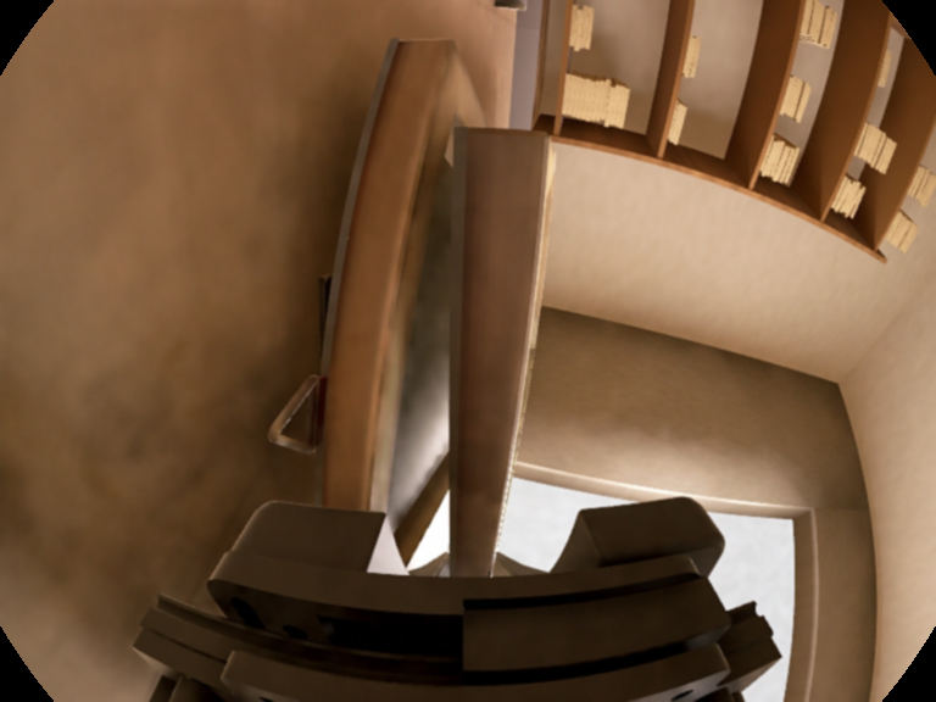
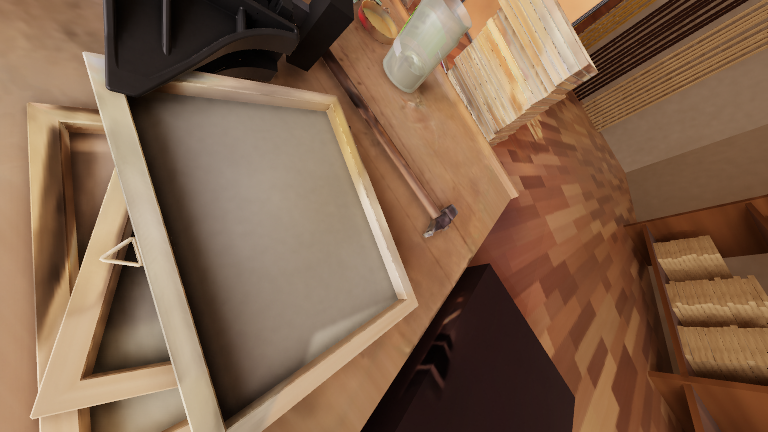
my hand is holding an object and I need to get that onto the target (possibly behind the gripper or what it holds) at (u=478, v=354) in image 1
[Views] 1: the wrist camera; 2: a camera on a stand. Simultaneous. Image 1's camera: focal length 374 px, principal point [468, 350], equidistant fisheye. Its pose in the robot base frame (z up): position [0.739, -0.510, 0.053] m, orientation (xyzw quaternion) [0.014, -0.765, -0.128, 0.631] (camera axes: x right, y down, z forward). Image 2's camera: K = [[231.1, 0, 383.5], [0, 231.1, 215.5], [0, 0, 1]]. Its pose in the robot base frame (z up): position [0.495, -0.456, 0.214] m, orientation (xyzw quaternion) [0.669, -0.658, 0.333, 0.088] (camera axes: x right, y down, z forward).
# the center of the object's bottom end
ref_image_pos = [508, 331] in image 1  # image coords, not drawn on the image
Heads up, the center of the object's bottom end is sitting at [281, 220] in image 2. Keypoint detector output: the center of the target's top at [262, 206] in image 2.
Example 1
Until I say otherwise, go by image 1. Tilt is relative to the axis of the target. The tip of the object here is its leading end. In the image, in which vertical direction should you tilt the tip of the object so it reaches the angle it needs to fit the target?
Up
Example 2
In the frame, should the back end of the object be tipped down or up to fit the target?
down
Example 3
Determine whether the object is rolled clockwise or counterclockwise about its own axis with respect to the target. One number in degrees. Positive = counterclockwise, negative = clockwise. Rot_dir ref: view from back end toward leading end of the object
21
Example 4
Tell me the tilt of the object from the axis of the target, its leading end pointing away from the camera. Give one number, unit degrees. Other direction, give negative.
0
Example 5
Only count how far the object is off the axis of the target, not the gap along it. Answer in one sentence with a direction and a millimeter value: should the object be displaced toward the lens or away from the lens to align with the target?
It should be displaced 11.4 mm toward the lens.
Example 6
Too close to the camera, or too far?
Too far.
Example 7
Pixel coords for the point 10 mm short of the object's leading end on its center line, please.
[528, 334]
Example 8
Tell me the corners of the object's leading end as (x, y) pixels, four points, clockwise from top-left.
[453, 127], [537, 151], [516, 364], [449, 620]
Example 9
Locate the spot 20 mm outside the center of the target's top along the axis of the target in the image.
[520, 364]
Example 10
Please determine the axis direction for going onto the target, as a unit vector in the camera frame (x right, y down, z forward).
[-0.96, -0.21, 0.17]
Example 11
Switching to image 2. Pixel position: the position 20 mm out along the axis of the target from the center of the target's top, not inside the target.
[267, 196]
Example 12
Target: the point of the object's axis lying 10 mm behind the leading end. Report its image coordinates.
[285, 216]
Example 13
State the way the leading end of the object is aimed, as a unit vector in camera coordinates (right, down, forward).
[-0.62, 0.31, 0.72]
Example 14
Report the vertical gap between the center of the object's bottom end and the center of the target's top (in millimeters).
10.7
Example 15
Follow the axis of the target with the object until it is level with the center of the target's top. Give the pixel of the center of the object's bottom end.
[278, 224]
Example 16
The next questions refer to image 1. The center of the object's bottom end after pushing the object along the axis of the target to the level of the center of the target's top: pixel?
[487, 327]
